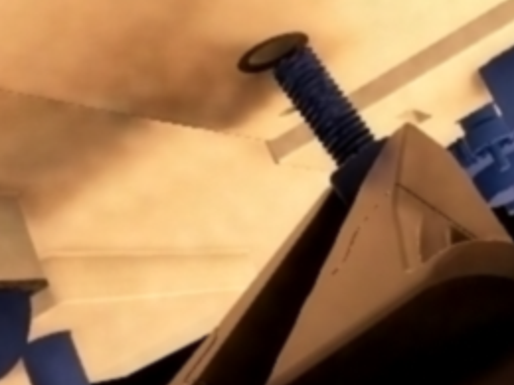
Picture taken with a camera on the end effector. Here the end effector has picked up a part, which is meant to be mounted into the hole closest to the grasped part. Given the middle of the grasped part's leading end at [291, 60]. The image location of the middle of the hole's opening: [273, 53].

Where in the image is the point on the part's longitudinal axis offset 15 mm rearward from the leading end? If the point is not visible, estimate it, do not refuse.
[342, 133]

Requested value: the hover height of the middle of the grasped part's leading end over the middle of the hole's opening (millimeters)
2

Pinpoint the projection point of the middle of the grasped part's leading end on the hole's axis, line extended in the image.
[277, 62]

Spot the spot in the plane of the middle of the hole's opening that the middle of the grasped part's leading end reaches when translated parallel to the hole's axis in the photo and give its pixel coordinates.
[286, 51]

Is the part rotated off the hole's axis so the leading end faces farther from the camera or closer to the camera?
closer

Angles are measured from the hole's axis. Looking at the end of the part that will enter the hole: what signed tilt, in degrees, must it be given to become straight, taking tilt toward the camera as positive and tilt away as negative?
-6.1°

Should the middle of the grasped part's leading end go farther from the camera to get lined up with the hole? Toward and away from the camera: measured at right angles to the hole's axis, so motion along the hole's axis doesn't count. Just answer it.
no

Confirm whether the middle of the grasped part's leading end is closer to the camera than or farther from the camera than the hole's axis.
farther
